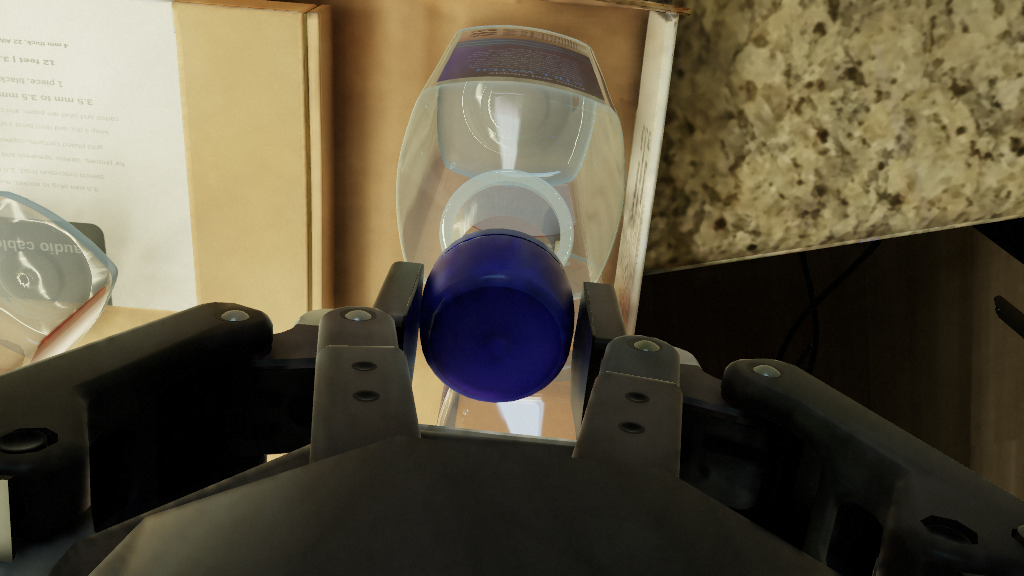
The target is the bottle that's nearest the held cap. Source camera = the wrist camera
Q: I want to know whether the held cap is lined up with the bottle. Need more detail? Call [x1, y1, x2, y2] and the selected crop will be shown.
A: [400, 150, 650, 400]
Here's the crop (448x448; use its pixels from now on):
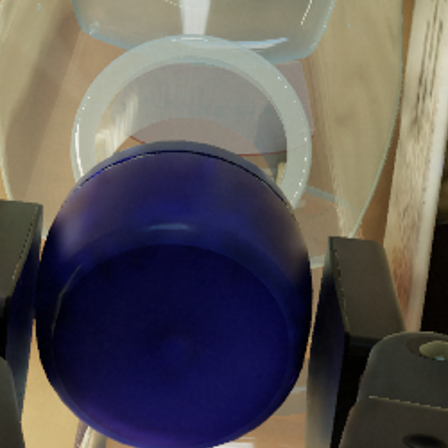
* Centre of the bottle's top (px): [187, 202]
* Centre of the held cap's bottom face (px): [177, 252]
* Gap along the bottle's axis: 14.6 mm
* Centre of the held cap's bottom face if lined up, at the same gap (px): [184, 248]
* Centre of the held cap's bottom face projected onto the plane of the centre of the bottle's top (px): [181, 206]
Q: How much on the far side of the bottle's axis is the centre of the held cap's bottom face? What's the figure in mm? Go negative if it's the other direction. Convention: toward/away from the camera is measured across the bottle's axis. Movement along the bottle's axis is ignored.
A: 0.6
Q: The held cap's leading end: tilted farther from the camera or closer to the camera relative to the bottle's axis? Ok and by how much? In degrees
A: 4° closer
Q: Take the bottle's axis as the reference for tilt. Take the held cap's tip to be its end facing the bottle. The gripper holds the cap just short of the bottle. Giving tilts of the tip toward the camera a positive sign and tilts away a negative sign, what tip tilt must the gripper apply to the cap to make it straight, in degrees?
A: -4°
